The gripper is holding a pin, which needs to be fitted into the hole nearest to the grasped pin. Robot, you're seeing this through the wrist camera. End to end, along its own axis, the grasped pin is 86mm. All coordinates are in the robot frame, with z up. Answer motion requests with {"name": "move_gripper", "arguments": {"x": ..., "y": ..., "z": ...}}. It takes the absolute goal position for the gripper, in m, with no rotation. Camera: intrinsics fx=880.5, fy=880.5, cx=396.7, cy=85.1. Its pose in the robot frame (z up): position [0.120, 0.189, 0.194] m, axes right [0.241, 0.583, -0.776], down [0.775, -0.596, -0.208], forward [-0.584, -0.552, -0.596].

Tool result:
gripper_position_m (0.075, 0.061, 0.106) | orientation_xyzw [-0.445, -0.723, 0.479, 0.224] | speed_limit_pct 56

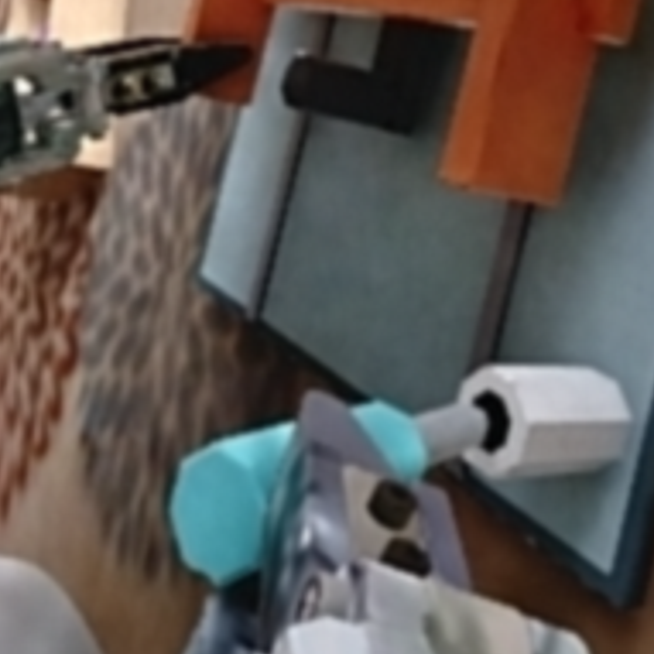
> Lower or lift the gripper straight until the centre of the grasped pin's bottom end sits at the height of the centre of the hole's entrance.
{"name": "move_gripper", "arguments": {"x": 0.075, "y": 0.061, "z": 0.101}}
